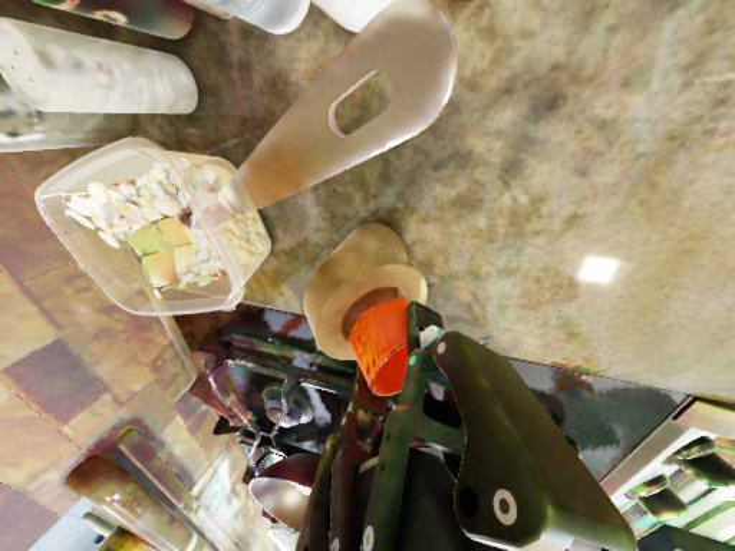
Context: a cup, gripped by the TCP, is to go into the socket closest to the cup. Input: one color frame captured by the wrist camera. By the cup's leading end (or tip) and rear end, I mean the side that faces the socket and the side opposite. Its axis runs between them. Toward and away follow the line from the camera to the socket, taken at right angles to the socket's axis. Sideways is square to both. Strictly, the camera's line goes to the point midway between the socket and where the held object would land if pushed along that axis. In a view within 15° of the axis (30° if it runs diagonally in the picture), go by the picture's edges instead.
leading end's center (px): [381, 326]
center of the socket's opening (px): [376, 317]
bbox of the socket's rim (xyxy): [340, 286, 408, 344]
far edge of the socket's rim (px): [388, 334]
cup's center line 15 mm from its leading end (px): [393, 342]
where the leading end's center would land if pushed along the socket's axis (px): [377, 319]
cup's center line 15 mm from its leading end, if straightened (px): [392, 342]
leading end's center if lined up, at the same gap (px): [380, 323]

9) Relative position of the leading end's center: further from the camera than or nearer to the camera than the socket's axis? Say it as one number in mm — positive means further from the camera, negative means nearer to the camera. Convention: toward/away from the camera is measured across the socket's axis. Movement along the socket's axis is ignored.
3.2
